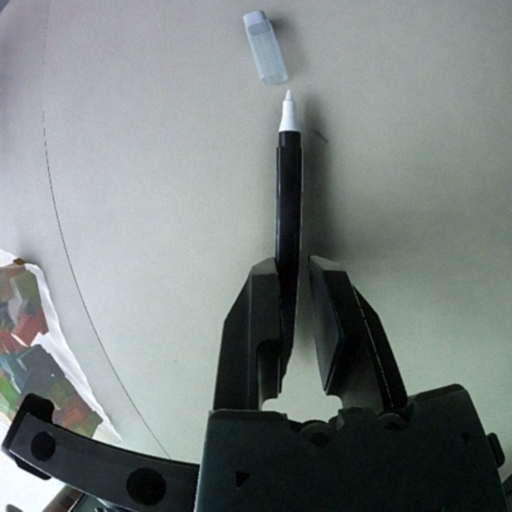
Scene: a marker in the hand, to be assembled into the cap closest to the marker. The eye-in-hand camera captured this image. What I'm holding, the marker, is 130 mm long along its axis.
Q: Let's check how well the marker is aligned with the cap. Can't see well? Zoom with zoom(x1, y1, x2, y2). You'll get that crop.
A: zoom(210, 20, 350, 160)
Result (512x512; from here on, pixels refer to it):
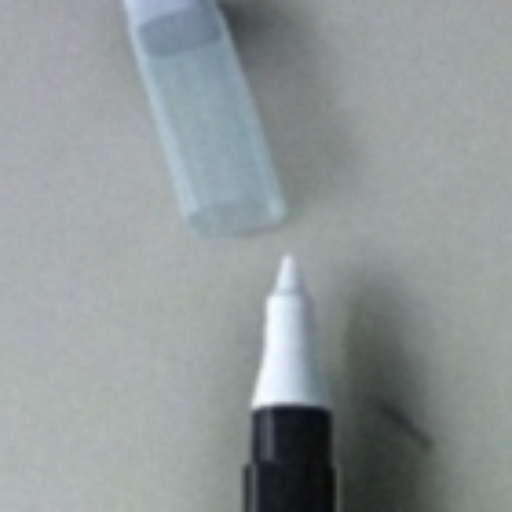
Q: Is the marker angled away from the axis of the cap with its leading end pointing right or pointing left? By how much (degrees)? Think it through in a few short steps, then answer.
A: Leading end at [290, 253]
20 mm back along its center line: [292, 435]
If it were straight, that would be at [338, 431]
The difference has a component of 46.2 px left
At about 9.83 px/mm, that's 46.2 / 9.83 = 4.7 mm
Its rear end leans asin(4.7 / 20) = 14° that way, so its leading end points right
Final answer: 14° right
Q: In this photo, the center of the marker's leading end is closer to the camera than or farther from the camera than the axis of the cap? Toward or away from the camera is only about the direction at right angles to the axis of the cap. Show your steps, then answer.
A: Leading end at [290, 253], cap at [237, 217]
Gap along the axis ≈ 6.5 mm
Pushed straight in, it lands at [274, 200]
Its miss has a component of 7.9 px closer to the camera
Scale that way ≈ 3.36 px/mm
Offset = 7.9 / 3.36 = 2.4 mm
Final answer: Closer
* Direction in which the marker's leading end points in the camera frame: [0.00, -0.96, -0.29]
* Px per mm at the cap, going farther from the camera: 3.3
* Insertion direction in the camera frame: [-0.23, -0.94, -0.25]
